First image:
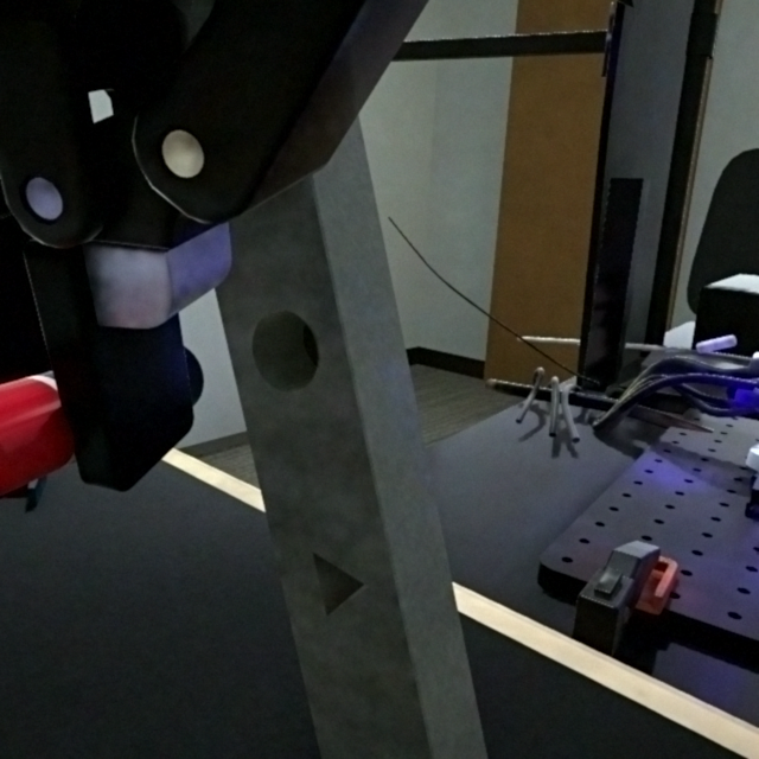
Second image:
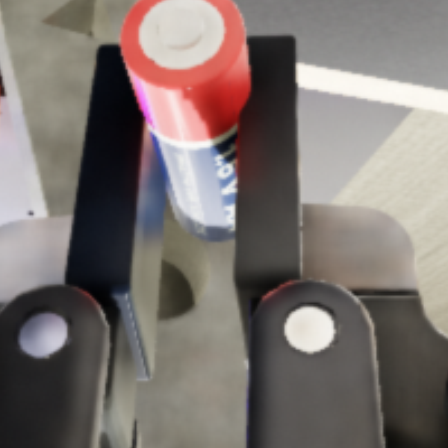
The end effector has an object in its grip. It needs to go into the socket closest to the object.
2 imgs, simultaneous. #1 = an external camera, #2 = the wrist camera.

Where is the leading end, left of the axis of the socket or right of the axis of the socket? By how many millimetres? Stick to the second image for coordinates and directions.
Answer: 5.4 mm right
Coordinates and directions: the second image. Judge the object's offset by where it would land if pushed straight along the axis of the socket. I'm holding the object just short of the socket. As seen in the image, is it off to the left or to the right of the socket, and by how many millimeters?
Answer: To the right, 5.4 mm
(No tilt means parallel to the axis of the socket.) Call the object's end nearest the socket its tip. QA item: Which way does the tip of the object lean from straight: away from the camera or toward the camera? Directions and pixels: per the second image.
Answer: The tip leans 6° away from the camera.
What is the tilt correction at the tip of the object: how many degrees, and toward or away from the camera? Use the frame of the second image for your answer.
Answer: 6° toward the camera
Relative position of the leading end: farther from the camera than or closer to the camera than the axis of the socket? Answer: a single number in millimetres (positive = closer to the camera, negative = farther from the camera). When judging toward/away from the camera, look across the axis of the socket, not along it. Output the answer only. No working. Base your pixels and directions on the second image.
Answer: -3.5
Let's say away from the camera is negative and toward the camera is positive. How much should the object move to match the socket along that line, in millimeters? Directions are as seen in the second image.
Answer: +3.5 mm
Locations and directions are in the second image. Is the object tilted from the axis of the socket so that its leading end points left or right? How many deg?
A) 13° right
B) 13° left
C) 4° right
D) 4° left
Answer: A
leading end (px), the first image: [173, 376]
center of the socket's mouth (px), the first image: [284, 351]
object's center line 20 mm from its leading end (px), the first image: [106, 400]
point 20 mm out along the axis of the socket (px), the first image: [221, 368]
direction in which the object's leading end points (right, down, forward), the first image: [0.28, -0.20, 0.94]
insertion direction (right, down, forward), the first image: [0.50, -0.19, 0.84]
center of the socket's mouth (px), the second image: [158, 267]
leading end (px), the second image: [218, 200]
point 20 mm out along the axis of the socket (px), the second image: [172, 223]
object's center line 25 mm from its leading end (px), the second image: [202, 128]
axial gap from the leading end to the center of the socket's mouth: 26.5 mm
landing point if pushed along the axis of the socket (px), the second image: [193, 260]
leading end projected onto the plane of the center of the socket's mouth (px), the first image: [262, 354]
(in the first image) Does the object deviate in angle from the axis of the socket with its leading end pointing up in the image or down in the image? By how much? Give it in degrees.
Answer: 3° up
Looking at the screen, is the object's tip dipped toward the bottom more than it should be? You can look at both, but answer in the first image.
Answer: No
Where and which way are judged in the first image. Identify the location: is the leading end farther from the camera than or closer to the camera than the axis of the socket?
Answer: farther
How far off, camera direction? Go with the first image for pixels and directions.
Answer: 6.3 mm too far from the camera.
